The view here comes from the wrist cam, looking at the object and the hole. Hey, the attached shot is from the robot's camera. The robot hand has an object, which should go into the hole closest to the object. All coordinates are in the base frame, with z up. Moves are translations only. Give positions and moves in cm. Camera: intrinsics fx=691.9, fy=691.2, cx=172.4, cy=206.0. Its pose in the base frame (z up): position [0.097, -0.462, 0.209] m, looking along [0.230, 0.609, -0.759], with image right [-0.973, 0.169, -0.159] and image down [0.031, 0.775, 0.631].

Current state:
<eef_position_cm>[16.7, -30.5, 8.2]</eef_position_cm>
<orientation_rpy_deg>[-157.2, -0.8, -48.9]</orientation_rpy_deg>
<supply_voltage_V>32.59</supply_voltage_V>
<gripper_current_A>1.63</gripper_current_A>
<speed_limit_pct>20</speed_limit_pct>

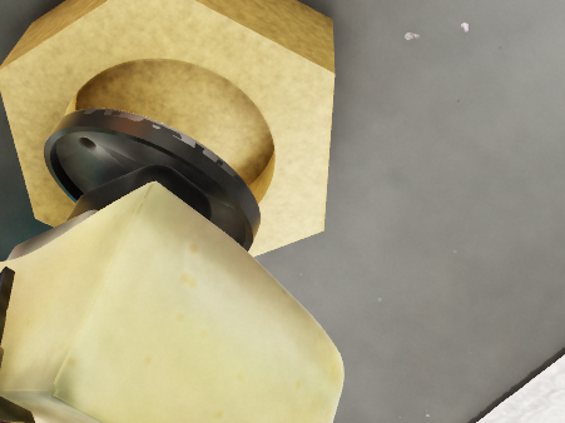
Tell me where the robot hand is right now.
[16.7, -30.5, 8.2]
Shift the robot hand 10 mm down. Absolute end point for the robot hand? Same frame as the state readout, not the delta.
[16.7, -30.5, 7.2]
